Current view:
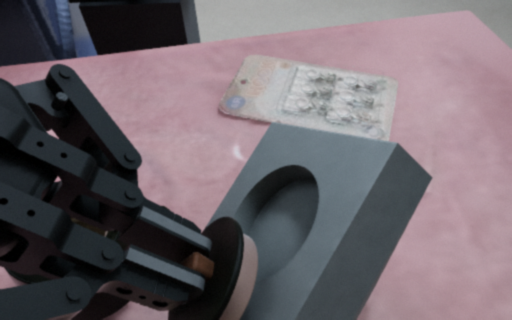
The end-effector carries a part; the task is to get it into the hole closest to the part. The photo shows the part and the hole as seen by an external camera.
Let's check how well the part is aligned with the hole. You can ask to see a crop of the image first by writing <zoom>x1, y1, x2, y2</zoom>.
<zoom>130, 10, 440, 320</zoom>
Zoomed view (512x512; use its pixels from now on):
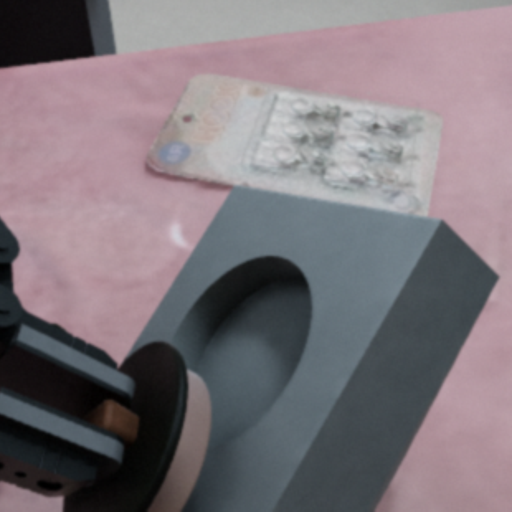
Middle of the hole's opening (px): (229, 346)
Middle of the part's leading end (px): (158, 456)
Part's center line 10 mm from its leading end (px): (129, 444)
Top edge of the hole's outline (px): (278, 256)
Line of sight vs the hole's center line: 55.2 deg
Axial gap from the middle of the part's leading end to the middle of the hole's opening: 7.0 mm
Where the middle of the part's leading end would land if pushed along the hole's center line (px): (176, 465)
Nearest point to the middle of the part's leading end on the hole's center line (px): (213, 336)
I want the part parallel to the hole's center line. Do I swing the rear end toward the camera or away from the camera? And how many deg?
Toward, 6.6 deg
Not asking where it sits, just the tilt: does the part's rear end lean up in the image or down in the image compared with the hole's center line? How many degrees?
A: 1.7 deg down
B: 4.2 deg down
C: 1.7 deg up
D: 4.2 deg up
B
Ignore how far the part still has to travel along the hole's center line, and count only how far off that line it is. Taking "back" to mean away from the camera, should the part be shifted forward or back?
back
